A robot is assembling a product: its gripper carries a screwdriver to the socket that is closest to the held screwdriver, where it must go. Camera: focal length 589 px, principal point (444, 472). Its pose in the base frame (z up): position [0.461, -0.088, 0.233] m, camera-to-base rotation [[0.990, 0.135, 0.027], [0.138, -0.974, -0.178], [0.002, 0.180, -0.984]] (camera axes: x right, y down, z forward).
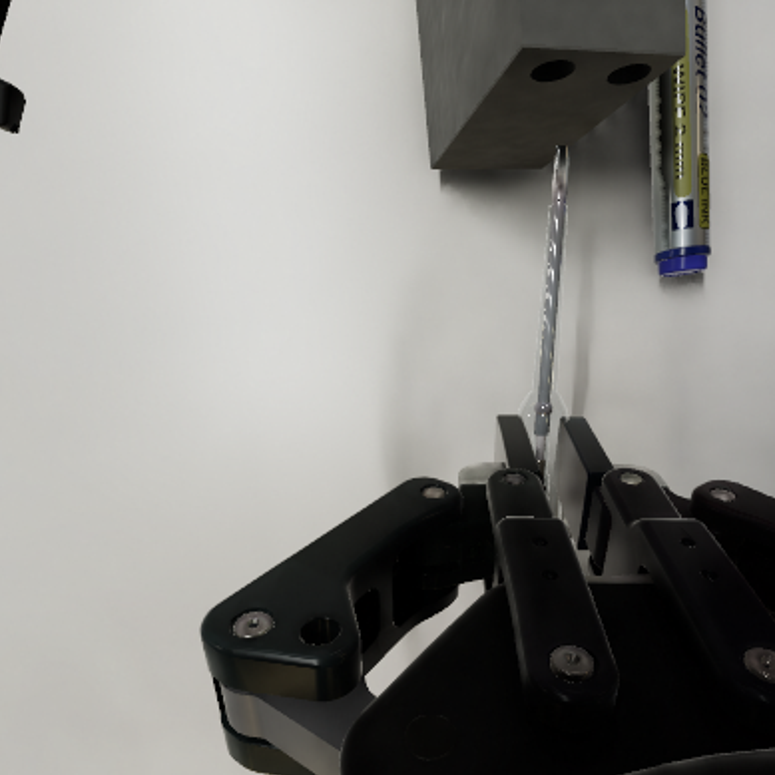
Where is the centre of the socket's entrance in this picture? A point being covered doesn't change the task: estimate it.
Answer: (552, 71)
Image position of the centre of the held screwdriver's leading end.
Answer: (563, 145)
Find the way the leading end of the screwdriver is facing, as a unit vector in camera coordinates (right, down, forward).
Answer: [0.03, -0.96, -0.27]
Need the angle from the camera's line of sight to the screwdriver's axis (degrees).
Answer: 76.6
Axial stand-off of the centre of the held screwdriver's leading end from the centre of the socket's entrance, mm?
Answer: 16.2 mm
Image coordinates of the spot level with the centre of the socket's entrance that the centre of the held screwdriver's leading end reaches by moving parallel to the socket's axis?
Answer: (559, 74)
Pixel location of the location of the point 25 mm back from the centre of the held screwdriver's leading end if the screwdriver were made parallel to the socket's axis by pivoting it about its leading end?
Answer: (568, 250)
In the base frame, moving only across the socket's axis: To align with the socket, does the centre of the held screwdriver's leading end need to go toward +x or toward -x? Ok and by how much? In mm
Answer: 1.9 mm -x
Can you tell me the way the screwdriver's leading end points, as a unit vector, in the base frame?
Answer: [-0.11, 0.99, 0.09]
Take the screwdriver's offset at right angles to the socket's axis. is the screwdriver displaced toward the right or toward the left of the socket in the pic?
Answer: toward the right
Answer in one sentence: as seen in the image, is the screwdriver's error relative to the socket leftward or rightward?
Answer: Its error is rightward.
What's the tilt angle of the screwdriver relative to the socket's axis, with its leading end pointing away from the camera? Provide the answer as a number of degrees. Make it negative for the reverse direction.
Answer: -3.8
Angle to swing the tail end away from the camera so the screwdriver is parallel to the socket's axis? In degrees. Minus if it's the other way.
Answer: -3.8
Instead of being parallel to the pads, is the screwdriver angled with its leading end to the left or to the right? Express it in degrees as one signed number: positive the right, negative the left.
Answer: 0.5
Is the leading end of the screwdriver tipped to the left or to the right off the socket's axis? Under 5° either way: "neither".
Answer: right
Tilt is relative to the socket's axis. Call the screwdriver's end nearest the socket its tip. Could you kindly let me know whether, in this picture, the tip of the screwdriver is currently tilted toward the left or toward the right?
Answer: The tip is tilted toward the right.
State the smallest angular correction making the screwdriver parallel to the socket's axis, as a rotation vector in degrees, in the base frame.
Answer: [-5, -1, 7]
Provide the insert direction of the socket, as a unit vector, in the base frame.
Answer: [-0.23, 0.97, 0.00]
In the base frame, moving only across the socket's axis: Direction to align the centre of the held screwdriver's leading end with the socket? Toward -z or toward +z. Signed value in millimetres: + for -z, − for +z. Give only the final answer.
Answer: -1.8
